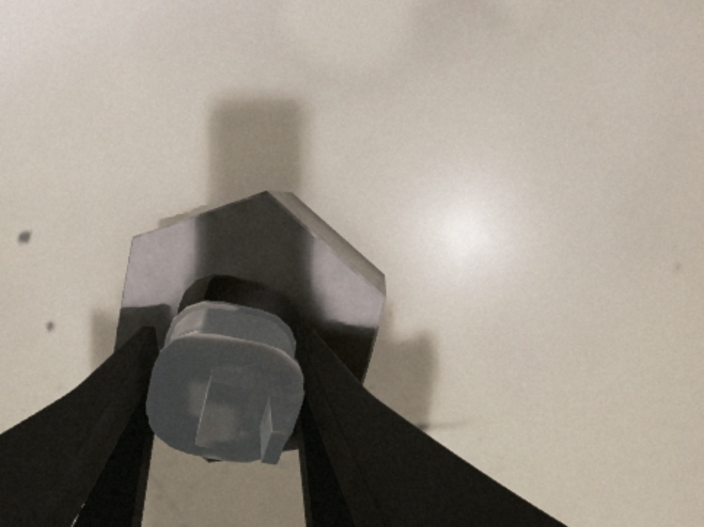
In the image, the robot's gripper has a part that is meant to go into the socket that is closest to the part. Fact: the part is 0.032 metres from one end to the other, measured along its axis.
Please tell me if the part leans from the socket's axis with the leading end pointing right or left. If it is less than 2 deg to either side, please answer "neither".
left
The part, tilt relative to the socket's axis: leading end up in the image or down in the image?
up
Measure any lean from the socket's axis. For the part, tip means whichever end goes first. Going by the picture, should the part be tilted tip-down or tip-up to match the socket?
tip-down
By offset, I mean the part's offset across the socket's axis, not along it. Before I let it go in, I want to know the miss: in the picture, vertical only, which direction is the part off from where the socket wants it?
Down
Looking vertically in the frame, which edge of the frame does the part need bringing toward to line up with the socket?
The top edge
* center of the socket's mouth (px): (235, 340)
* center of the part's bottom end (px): (227, 362)
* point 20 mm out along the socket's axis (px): (207, 365)
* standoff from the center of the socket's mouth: 6.1 mm
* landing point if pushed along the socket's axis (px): (235, 354)
